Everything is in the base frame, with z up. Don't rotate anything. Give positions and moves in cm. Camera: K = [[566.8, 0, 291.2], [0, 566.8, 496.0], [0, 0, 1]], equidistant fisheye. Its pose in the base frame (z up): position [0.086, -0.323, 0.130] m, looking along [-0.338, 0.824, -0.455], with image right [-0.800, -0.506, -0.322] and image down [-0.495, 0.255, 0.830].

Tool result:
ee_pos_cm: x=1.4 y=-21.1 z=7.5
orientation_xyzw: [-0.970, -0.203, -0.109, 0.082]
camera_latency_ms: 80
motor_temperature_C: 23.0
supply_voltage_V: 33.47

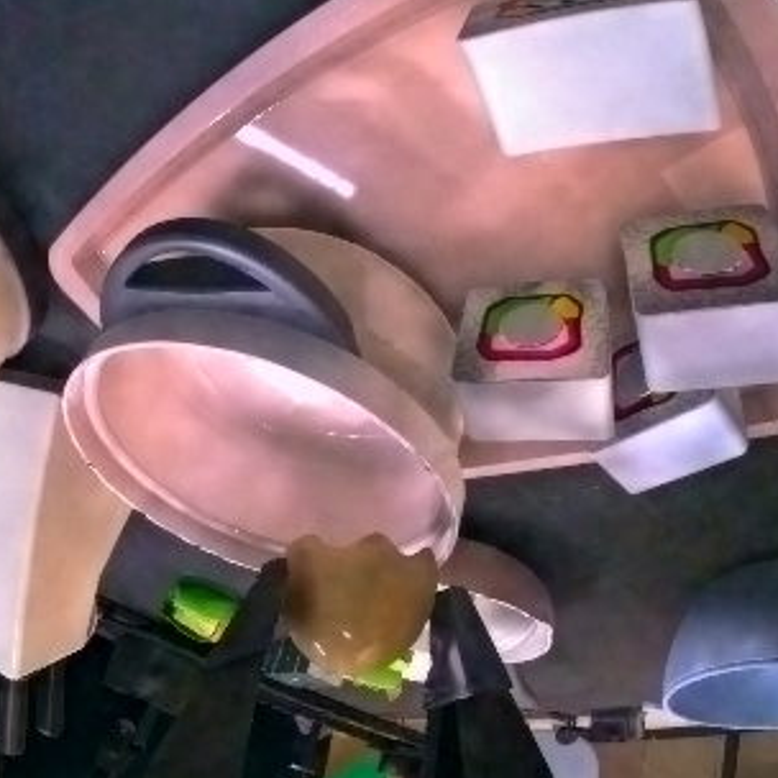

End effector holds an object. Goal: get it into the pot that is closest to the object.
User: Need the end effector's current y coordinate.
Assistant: -21.1 cm

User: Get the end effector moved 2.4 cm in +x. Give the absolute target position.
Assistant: x=3.8 y=-21.1 z=7.5
